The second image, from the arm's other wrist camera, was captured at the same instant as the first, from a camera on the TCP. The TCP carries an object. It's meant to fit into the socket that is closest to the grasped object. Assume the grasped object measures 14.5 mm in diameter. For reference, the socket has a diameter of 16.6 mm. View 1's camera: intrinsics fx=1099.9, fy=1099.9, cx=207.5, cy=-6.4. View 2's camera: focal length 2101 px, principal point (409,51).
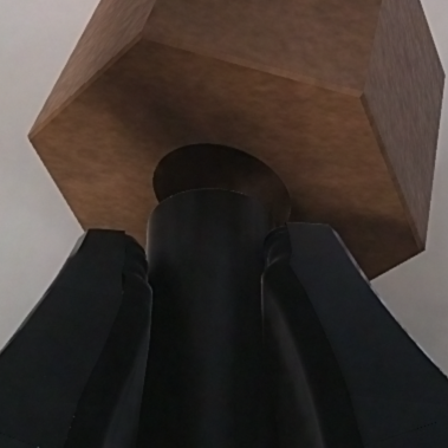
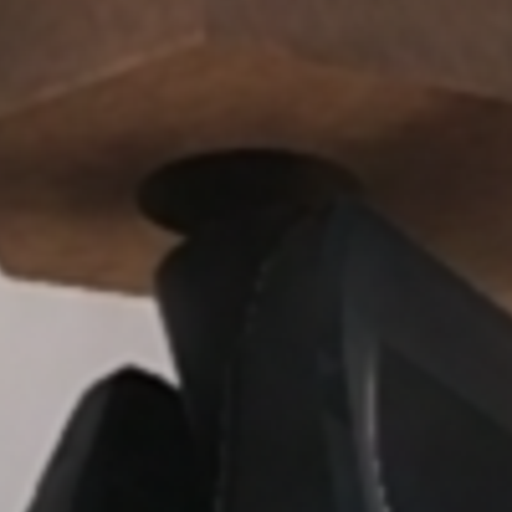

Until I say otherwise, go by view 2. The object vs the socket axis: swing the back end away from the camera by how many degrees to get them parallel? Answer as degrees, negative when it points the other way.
+4

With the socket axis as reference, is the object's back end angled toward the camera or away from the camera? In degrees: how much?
toward, 4°

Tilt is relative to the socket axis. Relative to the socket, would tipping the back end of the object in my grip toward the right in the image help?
No

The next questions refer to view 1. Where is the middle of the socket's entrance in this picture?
(221,195)

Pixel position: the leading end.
(211,224)

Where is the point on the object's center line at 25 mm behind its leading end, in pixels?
(208,442)

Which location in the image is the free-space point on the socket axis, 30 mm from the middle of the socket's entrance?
(148,422)

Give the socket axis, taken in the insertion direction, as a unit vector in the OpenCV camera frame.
[0.24, -0.59, 0.77]

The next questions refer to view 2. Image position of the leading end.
(250,257)

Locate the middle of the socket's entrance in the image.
(251,198)

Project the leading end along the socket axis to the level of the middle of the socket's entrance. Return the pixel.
(249,198)

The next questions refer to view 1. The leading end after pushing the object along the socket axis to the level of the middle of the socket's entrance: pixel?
(220,195)

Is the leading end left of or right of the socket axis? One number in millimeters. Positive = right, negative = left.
-0.1
